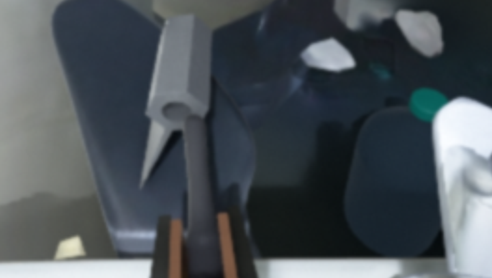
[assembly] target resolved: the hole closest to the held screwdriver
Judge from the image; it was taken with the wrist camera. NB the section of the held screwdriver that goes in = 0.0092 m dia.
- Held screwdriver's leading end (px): (193, 117)
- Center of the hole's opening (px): (177, 112)
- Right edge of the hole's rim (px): (192, 113)
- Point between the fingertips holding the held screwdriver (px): (202, 234)
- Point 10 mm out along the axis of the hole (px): (174, 132)
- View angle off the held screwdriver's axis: 52 deg
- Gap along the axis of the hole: 4 mm
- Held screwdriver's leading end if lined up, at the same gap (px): (176, 120)
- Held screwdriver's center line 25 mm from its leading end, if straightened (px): (189, 174)
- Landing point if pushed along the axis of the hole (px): (194, 109)

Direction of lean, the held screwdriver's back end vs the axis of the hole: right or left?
Right

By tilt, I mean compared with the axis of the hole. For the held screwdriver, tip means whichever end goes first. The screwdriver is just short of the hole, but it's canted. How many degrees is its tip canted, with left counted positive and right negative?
+7°

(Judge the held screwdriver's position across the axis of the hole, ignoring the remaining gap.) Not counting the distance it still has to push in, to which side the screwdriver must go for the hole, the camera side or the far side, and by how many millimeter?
To the far side, 3 mm.

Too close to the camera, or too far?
Too close.

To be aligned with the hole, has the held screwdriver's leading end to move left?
Yes

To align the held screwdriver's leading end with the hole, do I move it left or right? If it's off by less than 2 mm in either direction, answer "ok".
Left
